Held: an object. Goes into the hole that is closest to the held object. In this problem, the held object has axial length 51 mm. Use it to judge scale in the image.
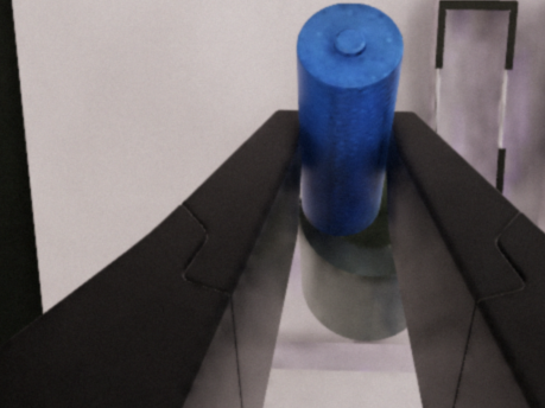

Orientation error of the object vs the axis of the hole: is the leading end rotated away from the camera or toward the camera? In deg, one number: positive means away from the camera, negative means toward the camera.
+6
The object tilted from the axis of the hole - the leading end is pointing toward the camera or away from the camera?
Away
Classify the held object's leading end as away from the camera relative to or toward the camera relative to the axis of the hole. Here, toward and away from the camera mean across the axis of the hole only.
Toward
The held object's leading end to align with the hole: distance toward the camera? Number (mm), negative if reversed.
-1
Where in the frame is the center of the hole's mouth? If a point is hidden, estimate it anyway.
(370, 211)
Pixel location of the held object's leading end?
(340, 201)
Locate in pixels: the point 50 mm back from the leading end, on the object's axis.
(347, 42)
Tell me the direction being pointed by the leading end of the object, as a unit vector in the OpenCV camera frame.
[0.03, 0.55, 0.84]
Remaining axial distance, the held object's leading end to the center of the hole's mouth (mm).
4 mm
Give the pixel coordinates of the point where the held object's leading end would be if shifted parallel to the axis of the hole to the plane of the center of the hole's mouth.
(340, 213)
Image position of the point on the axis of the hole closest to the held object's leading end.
(371, 200)
